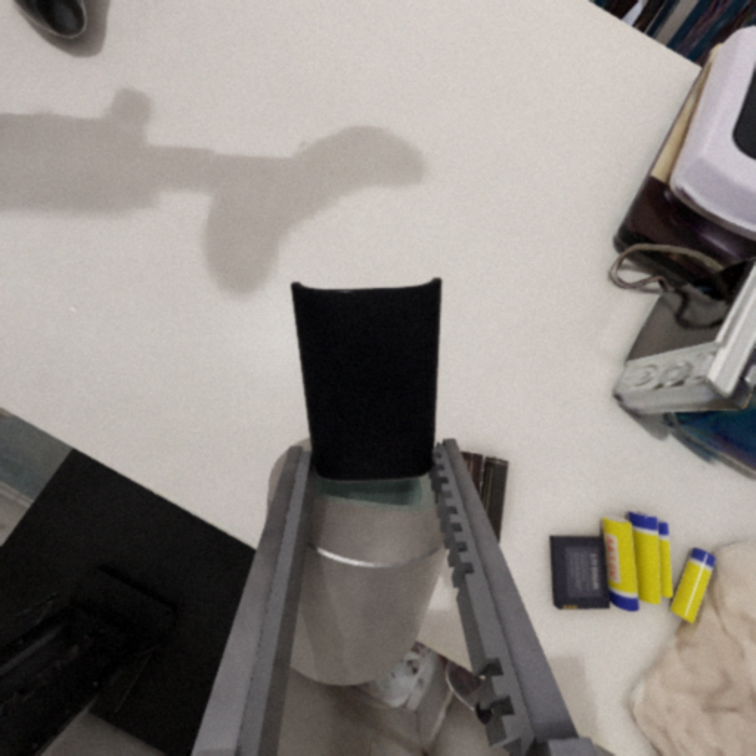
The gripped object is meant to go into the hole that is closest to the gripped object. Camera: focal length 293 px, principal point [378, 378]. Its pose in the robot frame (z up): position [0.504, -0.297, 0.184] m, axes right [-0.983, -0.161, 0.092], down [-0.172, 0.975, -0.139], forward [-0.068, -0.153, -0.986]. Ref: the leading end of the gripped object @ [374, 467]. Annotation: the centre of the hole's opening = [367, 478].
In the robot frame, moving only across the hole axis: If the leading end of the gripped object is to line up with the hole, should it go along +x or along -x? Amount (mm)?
0.5 mm +x
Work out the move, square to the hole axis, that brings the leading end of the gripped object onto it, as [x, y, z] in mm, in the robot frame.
[0.5, -4.0, -7.5]
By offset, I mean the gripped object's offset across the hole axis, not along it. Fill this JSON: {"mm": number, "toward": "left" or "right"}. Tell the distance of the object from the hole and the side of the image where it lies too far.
{"mm": 1.5, "toward": "right"}
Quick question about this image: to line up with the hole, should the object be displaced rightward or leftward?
It should be displaced leftward.
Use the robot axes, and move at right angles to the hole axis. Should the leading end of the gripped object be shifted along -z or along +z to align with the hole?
-z
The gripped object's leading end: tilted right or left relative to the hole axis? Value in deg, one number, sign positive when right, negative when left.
12
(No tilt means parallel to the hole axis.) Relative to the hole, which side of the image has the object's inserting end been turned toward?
Right
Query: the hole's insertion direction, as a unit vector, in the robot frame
[0.00, 0.89, -0.47]
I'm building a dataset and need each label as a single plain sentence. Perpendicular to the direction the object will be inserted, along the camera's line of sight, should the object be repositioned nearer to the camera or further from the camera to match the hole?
It should be repositioned further from the camera.
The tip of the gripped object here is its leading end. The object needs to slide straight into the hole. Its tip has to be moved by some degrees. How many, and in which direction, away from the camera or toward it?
2 degrees, toward the camera.
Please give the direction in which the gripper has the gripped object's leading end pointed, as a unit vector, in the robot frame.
[-0.21, 0.86, -0.47]
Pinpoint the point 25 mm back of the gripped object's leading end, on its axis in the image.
[371, 394]
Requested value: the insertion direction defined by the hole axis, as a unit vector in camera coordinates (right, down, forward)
[-0.19, 0.93, 0.32]
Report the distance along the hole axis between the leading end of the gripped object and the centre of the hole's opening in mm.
10.7 mm
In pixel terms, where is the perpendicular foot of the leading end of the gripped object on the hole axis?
[372, 452]
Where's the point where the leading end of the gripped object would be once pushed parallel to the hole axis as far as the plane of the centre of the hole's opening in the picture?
[368, 495]
